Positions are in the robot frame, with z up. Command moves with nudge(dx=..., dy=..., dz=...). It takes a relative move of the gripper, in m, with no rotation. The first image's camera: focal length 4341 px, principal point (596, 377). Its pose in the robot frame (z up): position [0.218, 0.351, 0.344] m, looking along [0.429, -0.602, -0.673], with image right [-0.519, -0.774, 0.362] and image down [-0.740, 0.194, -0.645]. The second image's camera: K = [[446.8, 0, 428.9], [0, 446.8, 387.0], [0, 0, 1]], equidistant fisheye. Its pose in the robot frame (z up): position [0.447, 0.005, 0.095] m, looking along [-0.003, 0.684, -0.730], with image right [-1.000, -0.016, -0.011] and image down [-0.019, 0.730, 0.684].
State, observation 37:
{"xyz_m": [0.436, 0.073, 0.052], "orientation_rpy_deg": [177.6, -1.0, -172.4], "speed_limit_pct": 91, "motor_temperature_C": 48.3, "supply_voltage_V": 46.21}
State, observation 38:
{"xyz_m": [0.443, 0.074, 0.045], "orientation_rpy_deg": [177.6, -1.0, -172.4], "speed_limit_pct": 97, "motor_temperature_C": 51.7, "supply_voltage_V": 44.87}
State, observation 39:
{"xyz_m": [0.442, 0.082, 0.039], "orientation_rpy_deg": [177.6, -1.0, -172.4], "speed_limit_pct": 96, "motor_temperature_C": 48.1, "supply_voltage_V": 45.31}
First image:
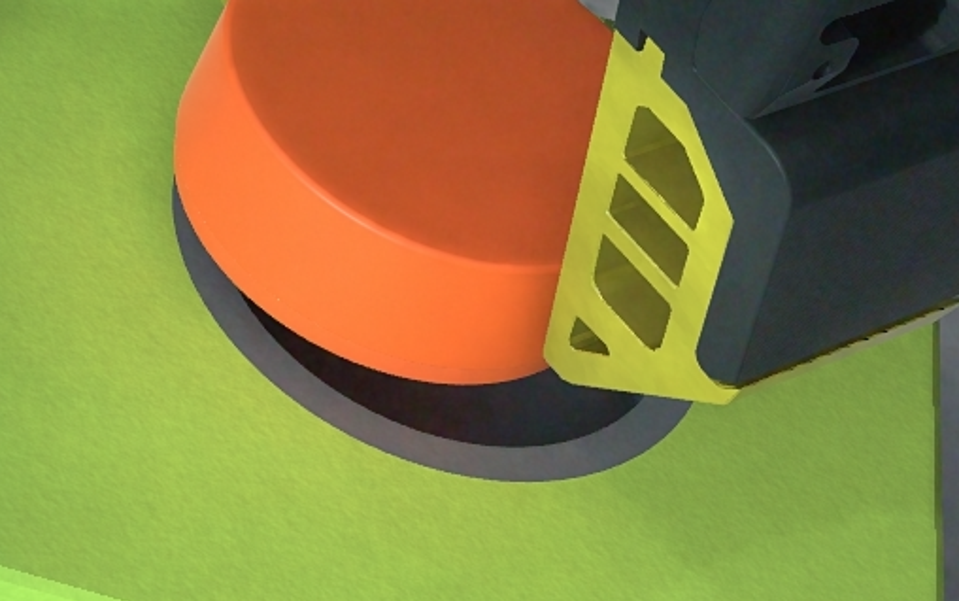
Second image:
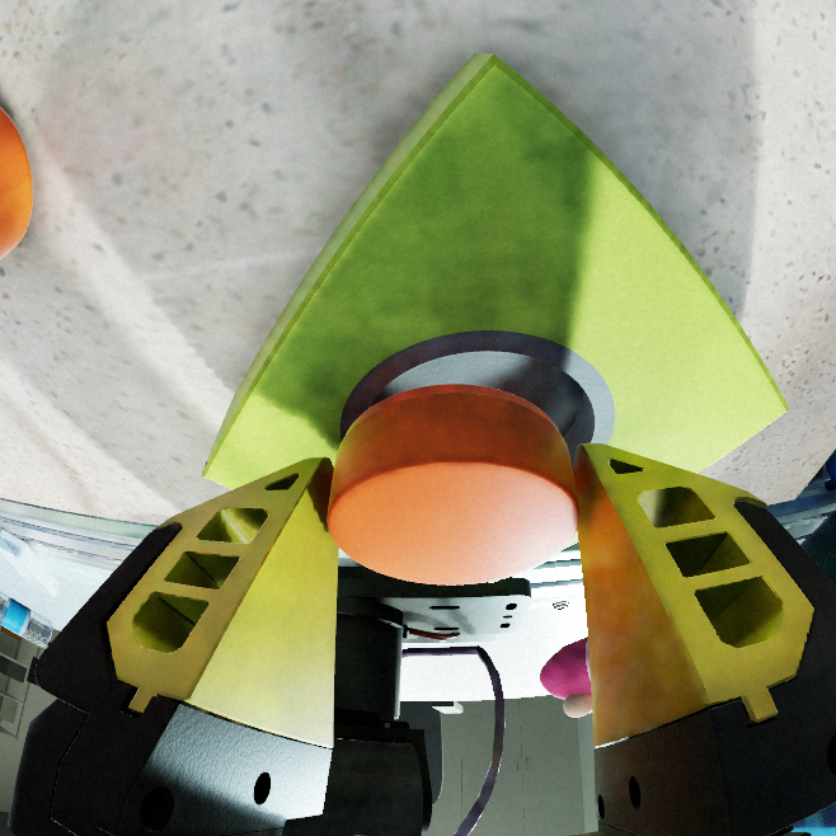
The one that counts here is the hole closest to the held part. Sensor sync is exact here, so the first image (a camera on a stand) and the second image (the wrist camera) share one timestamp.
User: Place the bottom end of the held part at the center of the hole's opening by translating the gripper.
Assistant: nudge(dx=-0.006, dy=-0.004, dz=-0.003)
